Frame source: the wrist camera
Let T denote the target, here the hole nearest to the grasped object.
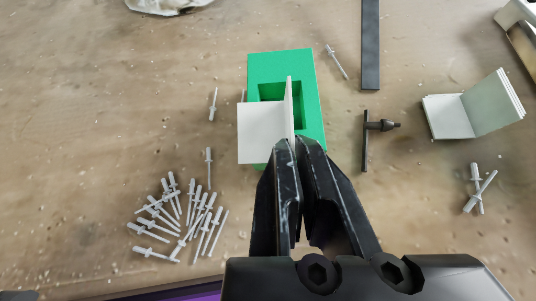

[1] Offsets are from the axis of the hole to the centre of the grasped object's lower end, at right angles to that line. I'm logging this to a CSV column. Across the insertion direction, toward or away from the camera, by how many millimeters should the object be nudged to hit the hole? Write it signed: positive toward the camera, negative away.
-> -24

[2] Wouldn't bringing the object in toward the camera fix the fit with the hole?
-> No

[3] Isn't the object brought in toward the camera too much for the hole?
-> Yes

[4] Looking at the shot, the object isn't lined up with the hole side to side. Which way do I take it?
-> Right

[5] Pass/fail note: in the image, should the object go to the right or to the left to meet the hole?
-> To the right

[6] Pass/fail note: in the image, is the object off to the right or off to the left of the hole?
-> Off to the left

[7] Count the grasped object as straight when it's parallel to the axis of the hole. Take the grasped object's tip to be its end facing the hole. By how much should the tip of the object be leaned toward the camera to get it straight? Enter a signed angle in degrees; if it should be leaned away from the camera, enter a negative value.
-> 12°

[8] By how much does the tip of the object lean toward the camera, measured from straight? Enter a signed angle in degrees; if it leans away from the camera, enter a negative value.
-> -12°
